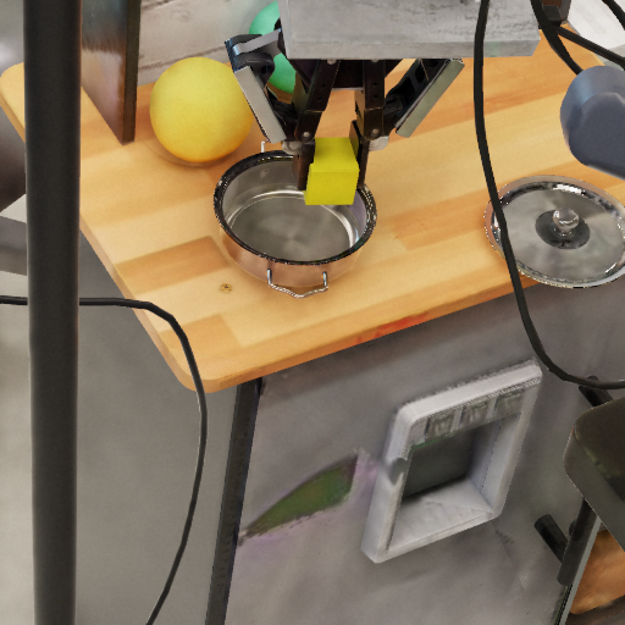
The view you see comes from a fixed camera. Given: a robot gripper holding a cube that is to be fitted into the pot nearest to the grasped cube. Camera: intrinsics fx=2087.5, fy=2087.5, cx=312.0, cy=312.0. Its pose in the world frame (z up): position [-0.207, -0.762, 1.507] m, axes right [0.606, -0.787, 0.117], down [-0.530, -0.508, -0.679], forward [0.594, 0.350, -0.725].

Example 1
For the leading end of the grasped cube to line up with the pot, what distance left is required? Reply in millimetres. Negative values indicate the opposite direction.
16
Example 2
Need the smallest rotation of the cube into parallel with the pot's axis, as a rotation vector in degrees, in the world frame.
[-1, 0, 0]
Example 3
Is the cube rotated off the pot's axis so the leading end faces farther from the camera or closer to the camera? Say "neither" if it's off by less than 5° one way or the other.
neither
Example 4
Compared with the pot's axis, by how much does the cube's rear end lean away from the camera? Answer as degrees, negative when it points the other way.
-0.8
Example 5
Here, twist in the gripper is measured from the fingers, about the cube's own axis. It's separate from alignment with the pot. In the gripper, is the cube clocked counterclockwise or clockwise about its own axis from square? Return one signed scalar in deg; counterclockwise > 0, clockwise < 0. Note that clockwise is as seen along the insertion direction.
-3.2
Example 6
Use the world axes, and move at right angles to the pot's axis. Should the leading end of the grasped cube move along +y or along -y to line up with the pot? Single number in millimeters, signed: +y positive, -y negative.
14
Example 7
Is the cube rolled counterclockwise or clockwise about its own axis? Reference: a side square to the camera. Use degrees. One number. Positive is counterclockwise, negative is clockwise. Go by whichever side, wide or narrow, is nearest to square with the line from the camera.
15.5
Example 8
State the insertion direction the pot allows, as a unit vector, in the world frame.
[0.00, 0.00, -1.00]
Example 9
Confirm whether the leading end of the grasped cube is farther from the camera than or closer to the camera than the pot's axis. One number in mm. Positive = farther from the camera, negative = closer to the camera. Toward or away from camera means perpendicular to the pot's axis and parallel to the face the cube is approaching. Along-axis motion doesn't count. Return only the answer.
-1
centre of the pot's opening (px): [295, 205]
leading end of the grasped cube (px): [325, 188]
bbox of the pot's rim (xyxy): [216, 151, 373, 262]
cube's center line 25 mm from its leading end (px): [331, 158]
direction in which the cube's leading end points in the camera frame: [-0.12, 0.67, 0.73]
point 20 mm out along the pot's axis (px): [299, 182]
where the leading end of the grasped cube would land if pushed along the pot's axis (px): [322, 210]
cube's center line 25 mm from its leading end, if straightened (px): [330, 158]
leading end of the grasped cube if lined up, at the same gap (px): [299, 183]
